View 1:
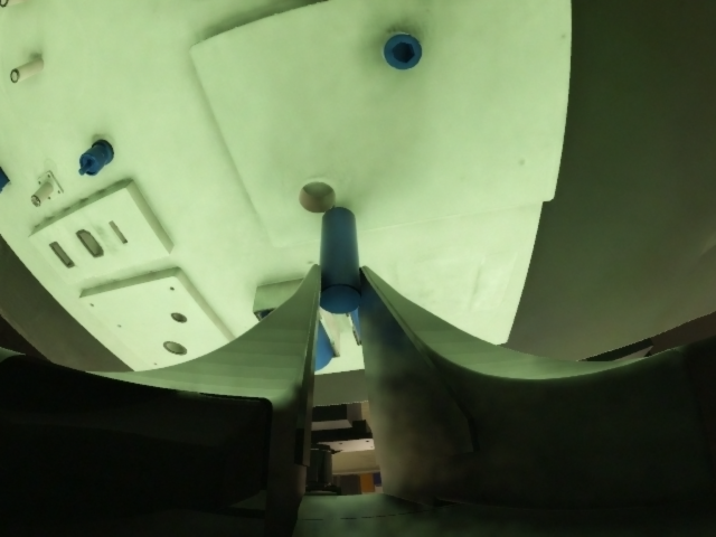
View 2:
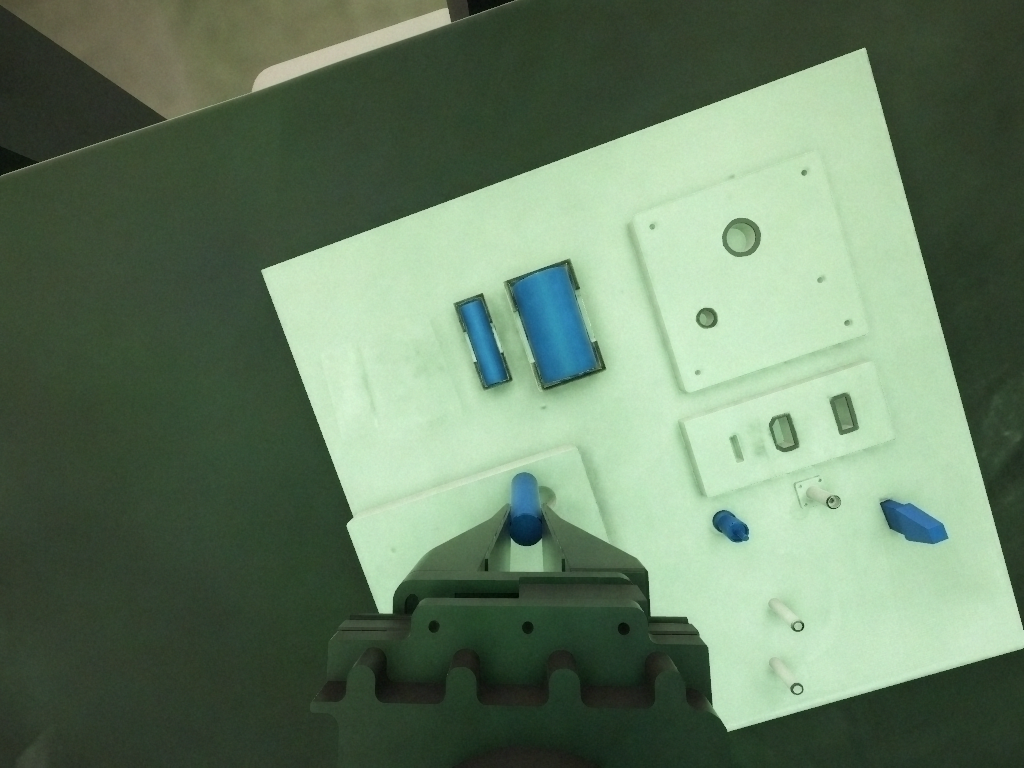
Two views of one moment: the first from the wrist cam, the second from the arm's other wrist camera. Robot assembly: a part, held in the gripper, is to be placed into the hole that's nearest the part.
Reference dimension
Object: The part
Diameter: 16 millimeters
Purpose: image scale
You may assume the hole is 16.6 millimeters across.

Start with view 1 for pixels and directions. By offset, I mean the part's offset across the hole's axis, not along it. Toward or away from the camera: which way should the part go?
Toward the camera

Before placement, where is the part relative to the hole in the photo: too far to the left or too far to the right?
It's too far to the right.

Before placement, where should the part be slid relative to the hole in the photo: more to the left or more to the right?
It should be slid more to the left.

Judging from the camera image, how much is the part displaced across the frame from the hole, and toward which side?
10 mm toward the right

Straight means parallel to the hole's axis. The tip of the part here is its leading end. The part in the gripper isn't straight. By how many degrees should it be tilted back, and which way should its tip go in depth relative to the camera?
3°, tip toward the camera

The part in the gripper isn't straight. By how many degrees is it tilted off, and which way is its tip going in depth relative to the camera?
3°, tip away from the camera
